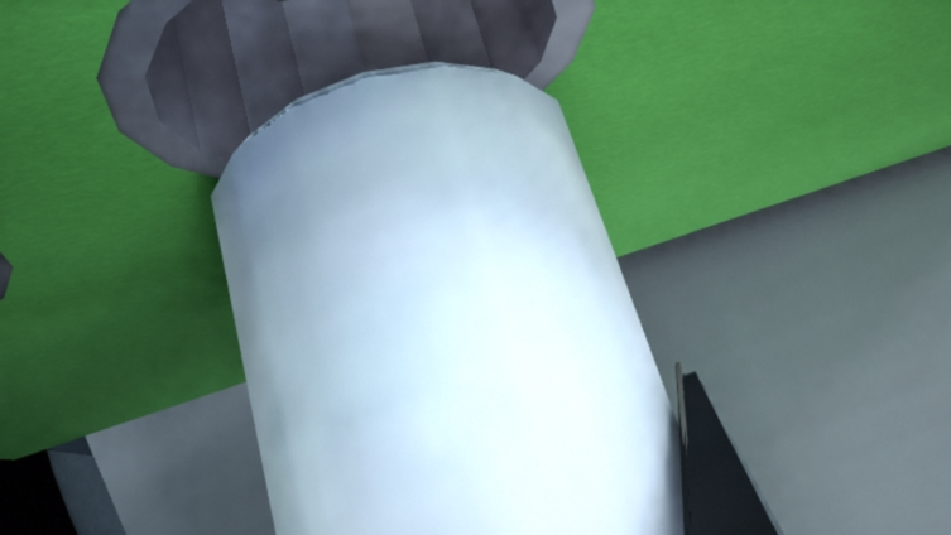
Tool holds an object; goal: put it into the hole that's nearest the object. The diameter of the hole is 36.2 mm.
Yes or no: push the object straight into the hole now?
No. Swing the object's rear end 3.8 degrees away from the camera, pivoting on its leading end. Shift the object 0.5 mm left and 11.4 mm toward the camera. Then guide it straight in.
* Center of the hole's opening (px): x=360, y=68
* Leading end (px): x=391, y=162
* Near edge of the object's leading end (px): x=364, y=61
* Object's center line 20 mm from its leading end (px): x=442, y=344
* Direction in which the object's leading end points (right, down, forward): [-0.27, -0.89, 0.37]
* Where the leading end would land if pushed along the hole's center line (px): x=381, y=126
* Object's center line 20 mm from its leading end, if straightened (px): x=441, y=349
